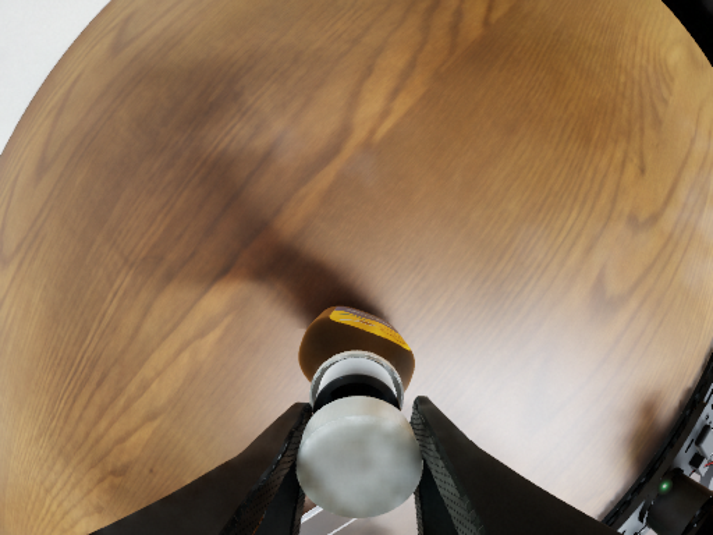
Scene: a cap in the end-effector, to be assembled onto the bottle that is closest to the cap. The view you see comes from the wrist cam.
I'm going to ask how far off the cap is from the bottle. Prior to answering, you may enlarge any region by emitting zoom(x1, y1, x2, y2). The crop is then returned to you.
zoom(220, 320, 420, 520)
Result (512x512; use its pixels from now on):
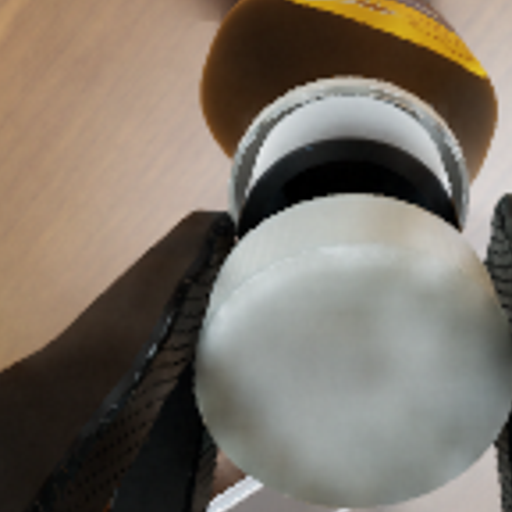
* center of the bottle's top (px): (348, 243)
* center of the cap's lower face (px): (353, 327)
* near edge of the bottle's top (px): (348, 136)
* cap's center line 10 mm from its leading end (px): (355, 371)
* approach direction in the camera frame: [0.00, 0.01, 1.00]
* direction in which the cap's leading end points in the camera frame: [-0.01, 0.09, 1.00]
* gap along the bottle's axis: 6.5 mm
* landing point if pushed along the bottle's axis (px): (353, 299)
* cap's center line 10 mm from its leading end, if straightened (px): (354, 378)
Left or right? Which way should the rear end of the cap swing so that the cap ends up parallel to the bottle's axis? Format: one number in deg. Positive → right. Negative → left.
-1.0
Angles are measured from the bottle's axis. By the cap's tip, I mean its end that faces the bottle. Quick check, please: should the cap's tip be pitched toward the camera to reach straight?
Yes
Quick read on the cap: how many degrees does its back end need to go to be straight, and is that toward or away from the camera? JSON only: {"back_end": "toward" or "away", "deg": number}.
{"back_end": "away", "deg": 4.5}
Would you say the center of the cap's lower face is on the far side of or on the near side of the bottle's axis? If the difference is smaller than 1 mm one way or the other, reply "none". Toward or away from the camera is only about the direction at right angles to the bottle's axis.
far side
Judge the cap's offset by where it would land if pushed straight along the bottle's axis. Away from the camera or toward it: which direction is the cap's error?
Away from the camera.
